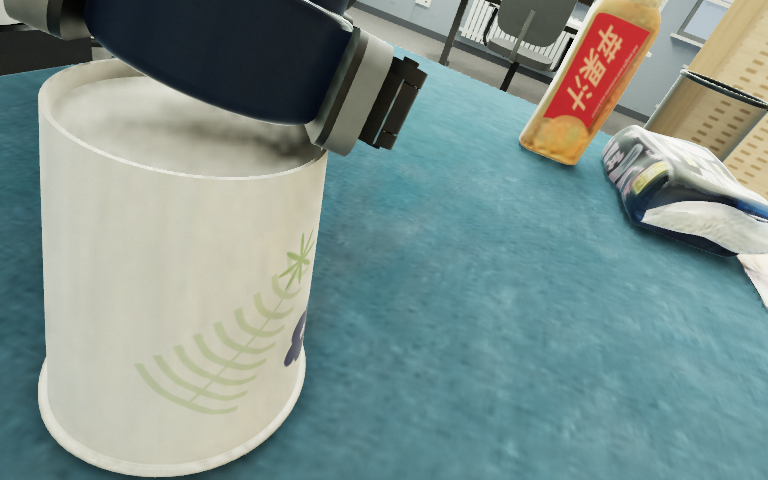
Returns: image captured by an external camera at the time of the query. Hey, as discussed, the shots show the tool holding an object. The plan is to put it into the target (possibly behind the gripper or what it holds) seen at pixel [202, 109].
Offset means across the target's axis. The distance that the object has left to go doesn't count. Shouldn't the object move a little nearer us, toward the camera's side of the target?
No
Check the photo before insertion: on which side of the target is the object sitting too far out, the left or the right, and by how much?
The right, 1.3 mm
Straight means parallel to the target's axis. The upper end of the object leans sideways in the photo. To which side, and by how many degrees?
Right, 13°
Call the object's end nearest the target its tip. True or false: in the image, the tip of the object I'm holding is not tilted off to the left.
False
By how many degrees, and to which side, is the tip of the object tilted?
13° to the left
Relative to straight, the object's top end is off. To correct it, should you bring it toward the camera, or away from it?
toward
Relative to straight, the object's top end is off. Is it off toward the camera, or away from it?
away
